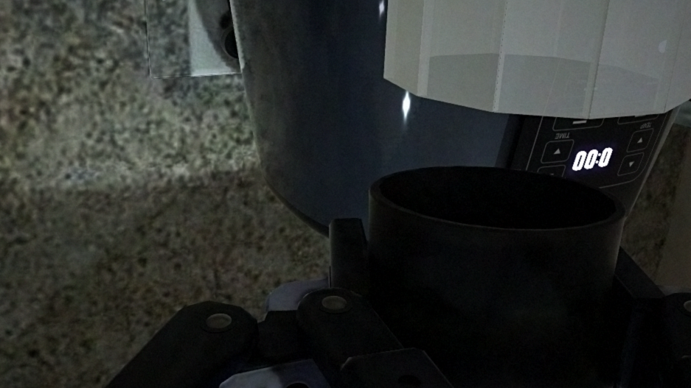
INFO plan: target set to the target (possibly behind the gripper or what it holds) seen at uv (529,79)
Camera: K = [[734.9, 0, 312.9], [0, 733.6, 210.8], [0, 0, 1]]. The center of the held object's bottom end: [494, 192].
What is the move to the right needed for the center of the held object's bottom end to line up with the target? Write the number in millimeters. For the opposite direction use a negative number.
3.2

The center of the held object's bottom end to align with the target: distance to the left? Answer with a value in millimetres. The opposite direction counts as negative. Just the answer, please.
-3.2

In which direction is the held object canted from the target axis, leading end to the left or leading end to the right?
Left

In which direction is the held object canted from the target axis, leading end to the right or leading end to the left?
Left

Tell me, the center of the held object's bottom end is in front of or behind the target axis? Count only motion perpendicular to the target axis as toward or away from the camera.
Behind

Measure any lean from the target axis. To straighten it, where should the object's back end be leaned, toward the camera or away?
It should be leaned away from the camera.

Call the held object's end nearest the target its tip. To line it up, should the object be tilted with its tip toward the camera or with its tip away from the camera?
Tilt it 6° with its tip toward the camera.
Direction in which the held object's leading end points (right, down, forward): [0.02, -0.96, -0.29]
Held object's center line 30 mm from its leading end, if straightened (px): [476, 329]
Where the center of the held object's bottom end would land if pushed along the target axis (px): [512, 47]
